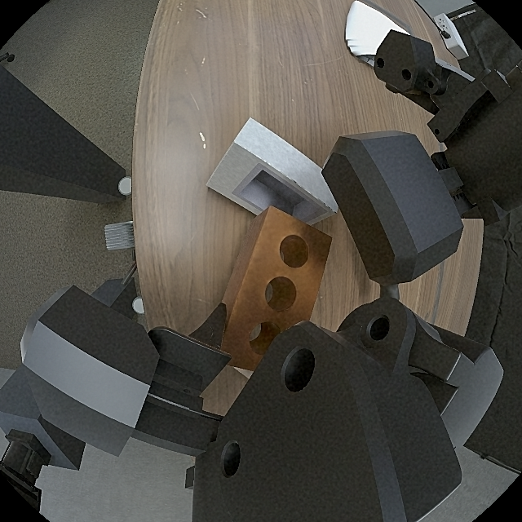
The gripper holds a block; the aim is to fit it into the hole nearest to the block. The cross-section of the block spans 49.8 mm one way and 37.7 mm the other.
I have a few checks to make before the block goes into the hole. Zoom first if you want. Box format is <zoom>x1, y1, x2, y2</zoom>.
<zoom>130, 110, 450, 430</zoom>
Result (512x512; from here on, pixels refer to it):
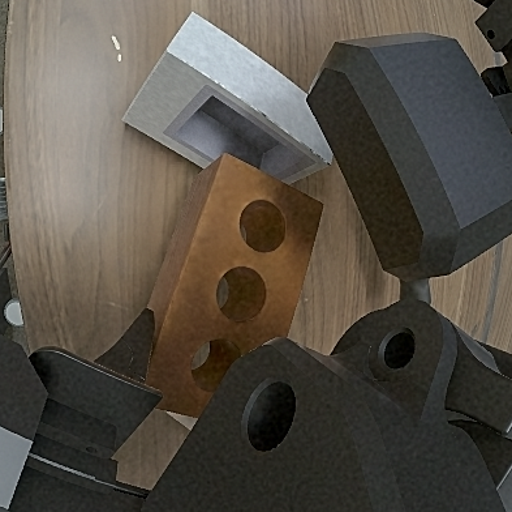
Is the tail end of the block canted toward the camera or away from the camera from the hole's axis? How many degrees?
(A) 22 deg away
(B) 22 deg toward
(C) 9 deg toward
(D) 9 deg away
D
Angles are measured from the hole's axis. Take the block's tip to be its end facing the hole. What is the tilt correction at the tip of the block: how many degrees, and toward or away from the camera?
9° away from the camera
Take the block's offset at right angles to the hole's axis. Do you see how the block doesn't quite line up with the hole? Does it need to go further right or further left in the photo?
It needs to go further left.
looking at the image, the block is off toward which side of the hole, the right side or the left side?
the right side
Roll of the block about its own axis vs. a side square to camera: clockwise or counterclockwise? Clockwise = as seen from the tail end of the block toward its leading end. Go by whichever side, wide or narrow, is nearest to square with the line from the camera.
Clockwise
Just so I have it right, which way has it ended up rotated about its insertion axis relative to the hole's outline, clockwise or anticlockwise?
Anticlockwise
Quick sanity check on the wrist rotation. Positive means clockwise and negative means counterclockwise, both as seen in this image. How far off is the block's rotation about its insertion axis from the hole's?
-6°
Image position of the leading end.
[256, 188]
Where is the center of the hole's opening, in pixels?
[236, 145]
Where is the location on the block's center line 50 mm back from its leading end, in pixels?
[222, 295]
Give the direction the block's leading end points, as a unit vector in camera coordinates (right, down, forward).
[0.32, -0.92, 0.21]
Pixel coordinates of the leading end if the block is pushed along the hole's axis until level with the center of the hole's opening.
[267, 155]
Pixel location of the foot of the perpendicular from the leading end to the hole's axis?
[224, 178]
